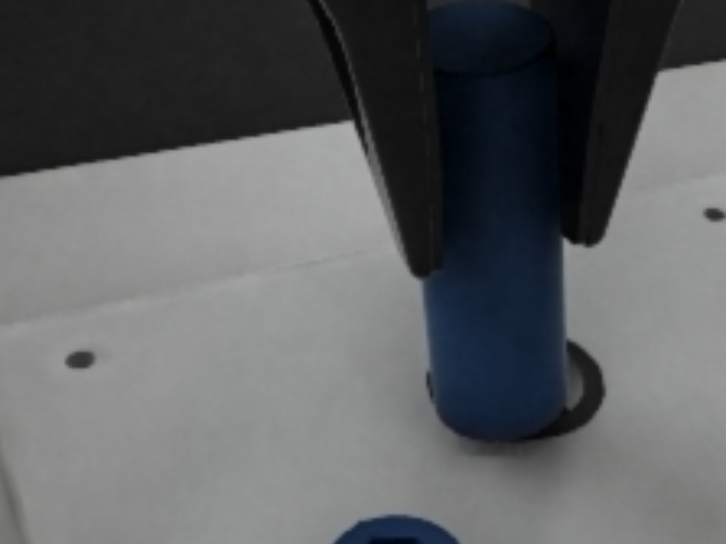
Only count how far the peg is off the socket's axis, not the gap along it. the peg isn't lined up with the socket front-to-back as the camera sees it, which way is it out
forward, toward the camera
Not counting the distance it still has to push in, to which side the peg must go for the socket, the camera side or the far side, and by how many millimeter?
To the far side, 5.7 mm.
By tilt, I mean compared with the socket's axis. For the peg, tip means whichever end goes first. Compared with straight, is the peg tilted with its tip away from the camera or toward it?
It's tilted with its tip away from the camera.
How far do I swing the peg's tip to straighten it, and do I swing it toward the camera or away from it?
3°, toward the camera
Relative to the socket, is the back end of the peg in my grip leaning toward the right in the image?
No
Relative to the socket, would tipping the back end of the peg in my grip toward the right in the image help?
Yes
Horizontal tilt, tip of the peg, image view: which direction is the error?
Right
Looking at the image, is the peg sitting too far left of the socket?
Yes
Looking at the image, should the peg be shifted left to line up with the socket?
No
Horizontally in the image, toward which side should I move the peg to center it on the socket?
The right.
